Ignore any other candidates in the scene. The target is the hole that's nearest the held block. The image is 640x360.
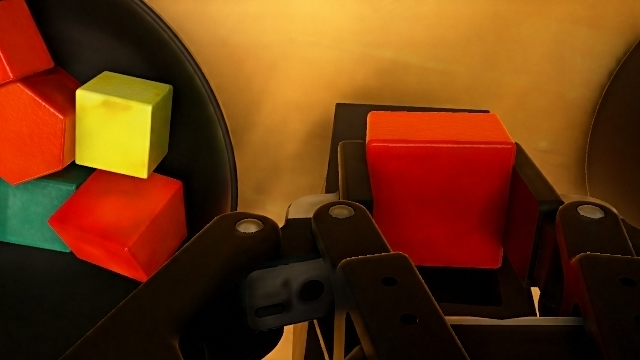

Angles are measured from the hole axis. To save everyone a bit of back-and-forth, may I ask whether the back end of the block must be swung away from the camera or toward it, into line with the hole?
Toward
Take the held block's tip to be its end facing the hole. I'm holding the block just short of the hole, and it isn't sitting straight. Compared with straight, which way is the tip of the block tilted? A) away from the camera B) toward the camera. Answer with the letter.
B
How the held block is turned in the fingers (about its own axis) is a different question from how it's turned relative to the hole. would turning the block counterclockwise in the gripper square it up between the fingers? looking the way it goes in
yes
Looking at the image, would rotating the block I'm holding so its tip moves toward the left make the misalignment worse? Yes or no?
No
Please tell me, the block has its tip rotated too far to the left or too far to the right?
Too far to the right.
